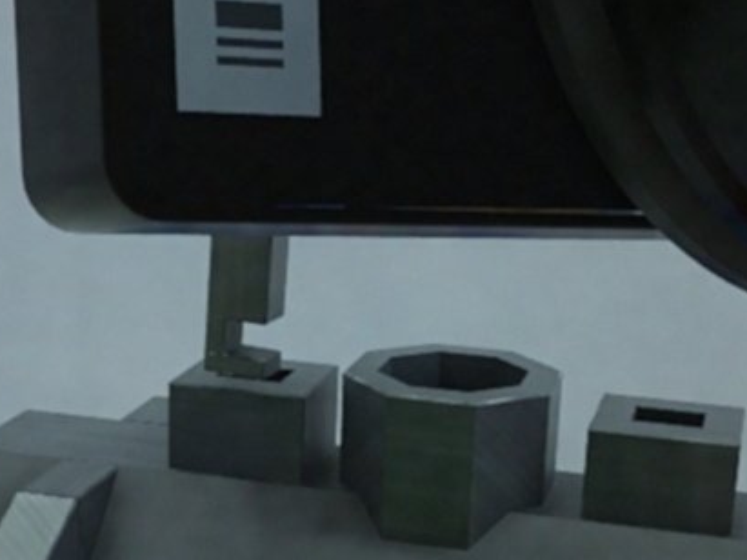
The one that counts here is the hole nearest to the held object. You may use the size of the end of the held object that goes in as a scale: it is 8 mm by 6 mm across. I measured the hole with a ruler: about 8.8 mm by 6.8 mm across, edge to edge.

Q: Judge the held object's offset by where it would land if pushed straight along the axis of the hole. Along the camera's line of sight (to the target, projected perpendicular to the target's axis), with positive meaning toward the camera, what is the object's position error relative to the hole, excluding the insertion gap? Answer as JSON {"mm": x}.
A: {"mm": 8.7}

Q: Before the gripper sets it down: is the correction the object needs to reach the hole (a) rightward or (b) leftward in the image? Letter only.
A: a

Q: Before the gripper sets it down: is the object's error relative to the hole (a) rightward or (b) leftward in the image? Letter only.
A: b

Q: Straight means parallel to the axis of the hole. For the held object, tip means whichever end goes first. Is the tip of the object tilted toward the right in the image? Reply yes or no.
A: no

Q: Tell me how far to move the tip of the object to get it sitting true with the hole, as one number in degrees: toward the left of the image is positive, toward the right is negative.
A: -3°
